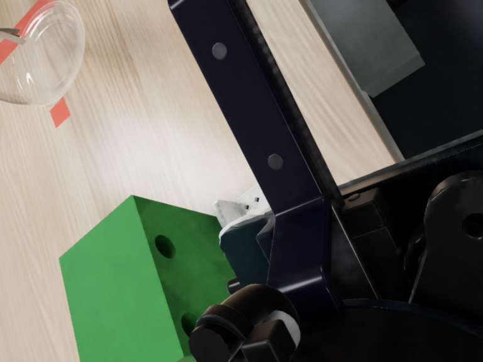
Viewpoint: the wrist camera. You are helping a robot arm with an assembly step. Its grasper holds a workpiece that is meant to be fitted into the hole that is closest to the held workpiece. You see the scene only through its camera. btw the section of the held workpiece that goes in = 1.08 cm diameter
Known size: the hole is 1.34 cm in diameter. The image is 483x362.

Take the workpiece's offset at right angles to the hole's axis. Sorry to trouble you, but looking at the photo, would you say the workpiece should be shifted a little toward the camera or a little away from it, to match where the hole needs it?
away
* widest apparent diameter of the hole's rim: 31 px
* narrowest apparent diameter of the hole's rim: 18 px
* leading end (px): (229, 288)
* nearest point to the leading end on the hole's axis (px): (236, 296)
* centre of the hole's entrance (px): (192, 326)
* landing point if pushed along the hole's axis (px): (184, 319)
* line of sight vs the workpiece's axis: 59 degrees
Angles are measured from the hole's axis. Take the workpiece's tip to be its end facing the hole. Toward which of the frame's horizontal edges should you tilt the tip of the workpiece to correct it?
Toward the bottom edge
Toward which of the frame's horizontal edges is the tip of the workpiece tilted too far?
Toward the top edge
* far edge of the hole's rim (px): (199, 321)
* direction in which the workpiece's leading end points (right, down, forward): [-0.83, 0.37, 0.43]
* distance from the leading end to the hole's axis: 0.005 m
